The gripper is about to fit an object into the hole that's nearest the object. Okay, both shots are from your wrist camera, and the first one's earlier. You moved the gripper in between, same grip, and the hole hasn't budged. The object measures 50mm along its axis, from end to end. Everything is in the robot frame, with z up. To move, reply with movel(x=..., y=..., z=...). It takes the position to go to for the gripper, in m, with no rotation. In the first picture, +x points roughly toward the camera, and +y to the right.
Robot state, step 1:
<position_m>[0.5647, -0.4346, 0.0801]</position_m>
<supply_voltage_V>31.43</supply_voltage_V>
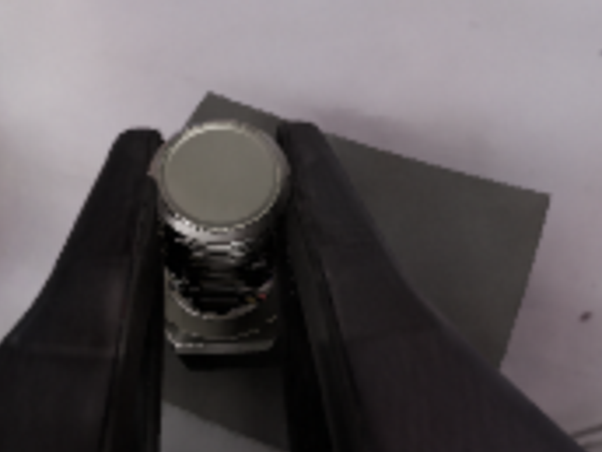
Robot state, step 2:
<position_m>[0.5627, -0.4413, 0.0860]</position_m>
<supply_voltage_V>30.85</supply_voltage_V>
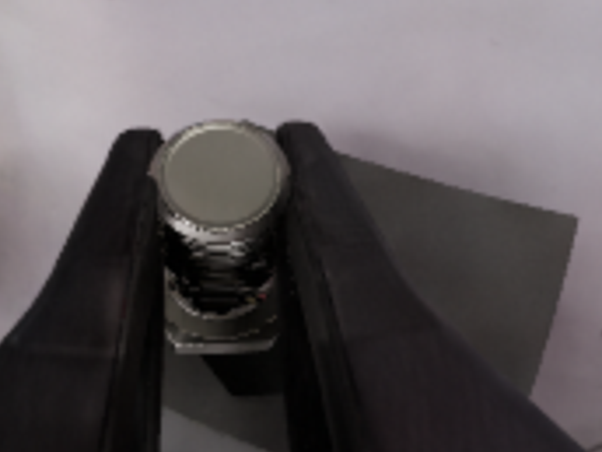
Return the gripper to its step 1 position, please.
movel(x=0.5647, y=-0.4346, z=0.0801)
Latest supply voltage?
30.85 V
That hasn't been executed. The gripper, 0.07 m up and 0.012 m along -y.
movel(x=0.5627, y=-0.4533, z=0.1560)
